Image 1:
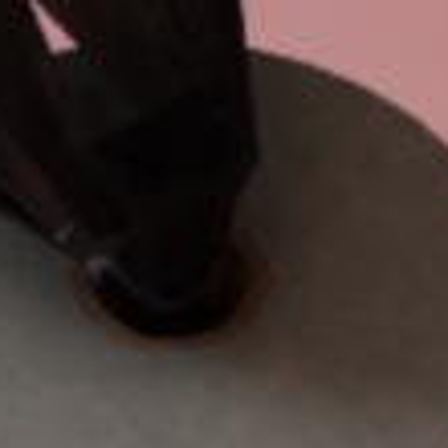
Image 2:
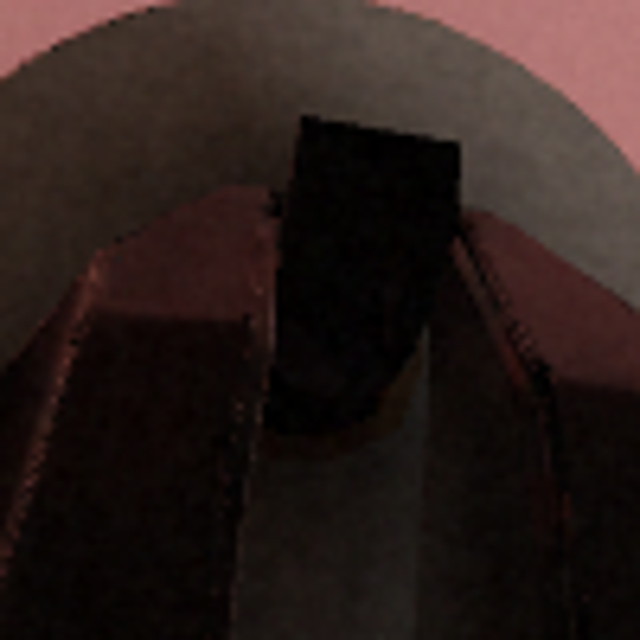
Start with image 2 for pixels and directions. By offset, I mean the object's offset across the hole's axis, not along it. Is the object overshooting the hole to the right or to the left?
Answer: right

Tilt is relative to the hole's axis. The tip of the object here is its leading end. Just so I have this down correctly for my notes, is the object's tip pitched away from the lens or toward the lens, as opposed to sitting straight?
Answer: Toward

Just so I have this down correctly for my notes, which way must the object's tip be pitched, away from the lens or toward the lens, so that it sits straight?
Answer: Away

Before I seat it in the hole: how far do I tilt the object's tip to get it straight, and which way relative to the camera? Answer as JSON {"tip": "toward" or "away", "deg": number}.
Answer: {"tip": "away", "deg": 10.6}
